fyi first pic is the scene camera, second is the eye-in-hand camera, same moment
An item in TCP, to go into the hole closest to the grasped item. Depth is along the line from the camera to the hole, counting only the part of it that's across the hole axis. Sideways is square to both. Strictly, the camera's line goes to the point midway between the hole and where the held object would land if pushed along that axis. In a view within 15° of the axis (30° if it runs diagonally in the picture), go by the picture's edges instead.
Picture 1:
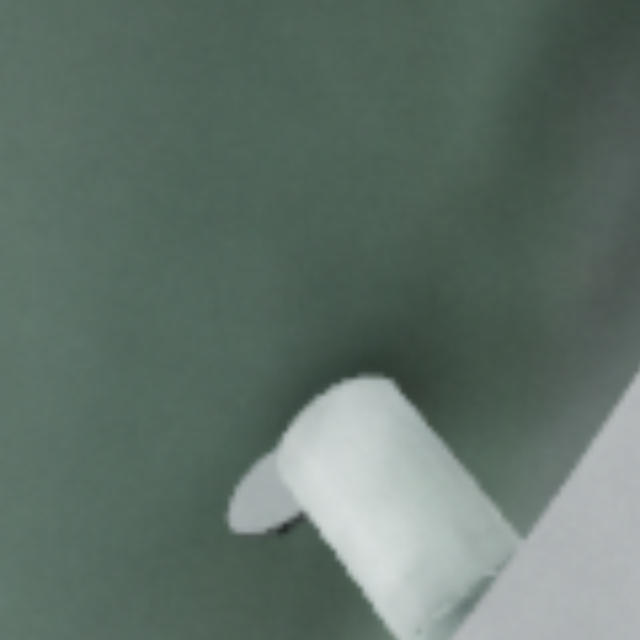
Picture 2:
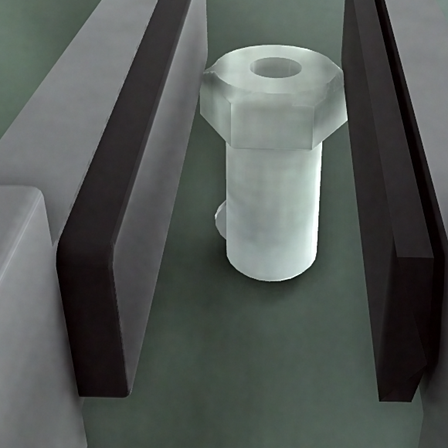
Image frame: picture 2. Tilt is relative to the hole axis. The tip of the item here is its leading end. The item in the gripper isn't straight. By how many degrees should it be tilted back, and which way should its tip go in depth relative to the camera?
7°, tip away from the camera
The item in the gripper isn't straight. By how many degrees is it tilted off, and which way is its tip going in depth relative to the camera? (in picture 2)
7°, tip toward the camera
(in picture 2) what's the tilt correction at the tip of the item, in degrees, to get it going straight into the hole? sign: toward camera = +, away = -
-7°
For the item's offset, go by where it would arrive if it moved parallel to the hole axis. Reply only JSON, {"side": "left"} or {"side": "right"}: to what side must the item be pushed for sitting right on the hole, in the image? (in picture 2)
{"side": "left"}
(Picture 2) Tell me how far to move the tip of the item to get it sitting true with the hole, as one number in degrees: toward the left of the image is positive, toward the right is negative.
5°
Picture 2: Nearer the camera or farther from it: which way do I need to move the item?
Farther from it.
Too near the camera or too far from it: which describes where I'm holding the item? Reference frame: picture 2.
Too near the camera.
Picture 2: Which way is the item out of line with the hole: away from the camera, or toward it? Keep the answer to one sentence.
It is out of line toward the camera.
